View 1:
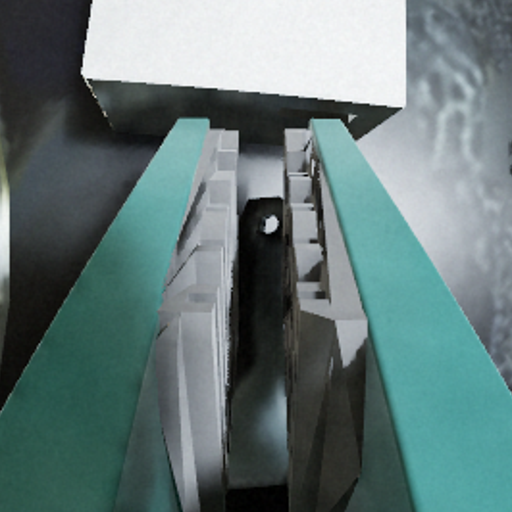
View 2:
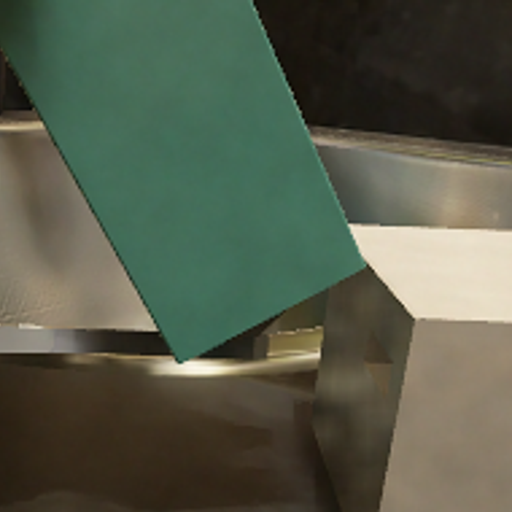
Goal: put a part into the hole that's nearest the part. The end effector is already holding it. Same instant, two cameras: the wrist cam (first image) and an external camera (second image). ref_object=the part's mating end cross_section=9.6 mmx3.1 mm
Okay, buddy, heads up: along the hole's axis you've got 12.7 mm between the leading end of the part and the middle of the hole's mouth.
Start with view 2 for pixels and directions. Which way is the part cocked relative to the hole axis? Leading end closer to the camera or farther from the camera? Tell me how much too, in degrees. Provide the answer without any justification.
0.2° closer

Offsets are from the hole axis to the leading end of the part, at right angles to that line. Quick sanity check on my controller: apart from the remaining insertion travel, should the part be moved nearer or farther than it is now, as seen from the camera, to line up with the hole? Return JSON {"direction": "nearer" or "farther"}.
{"direction": "nearer"}

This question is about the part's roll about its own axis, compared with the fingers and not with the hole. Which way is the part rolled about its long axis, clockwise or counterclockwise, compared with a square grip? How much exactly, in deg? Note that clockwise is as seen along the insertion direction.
12.7° counterclockwise

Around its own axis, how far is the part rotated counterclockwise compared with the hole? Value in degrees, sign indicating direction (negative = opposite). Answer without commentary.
19.2

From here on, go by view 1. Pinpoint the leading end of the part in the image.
x=272, y=196

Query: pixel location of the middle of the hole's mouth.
x=315, y=115

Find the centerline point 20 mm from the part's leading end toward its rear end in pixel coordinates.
x=262, y=332

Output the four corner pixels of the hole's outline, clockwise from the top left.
x=280, y=107, x=356, y=115, x=348, y=122, x=275, y=115

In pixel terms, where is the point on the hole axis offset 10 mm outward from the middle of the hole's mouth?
x=312, y=180

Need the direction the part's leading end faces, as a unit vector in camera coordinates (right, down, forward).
[0.07, -0.99, 0.13]

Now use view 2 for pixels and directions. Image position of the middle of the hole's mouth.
x=377, y=361

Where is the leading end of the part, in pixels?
x=266, y=347

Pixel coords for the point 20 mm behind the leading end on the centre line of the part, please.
x=112, y=341

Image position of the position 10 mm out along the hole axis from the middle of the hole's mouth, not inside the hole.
x=294, y=358

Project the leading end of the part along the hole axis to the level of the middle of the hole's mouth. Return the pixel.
x=365, y=351

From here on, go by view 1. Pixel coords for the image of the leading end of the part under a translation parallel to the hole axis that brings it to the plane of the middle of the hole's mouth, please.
x=277, y=113

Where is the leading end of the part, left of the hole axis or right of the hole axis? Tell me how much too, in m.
0.0058 m left
